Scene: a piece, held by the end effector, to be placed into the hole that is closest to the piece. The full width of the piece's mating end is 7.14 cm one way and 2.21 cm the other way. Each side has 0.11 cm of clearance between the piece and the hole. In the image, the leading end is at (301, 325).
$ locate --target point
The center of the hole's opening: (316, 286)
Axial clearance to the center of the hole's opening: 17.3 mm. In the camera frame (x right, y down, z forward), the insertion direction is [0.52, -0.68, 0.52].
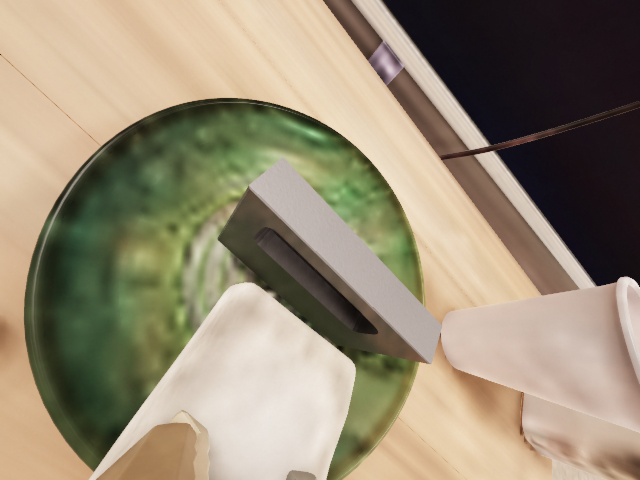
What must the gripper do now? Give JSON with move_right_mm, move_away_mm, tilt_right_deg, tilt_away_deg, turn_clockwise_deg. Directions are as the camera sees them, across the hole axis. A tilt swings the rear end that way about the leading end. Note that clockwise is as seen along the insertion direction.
{"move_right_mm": -3.9, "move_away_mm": -5.4, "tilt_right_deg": -6, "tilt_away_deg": 2, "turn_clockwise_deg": -8}
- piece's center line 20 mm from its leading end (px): (278, 371)
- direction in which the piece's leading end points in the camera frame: [0.41, -0.72, 0.56]
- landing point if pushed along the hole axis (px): (321, 294)
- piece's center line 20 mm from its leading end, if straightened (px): (274, 368)
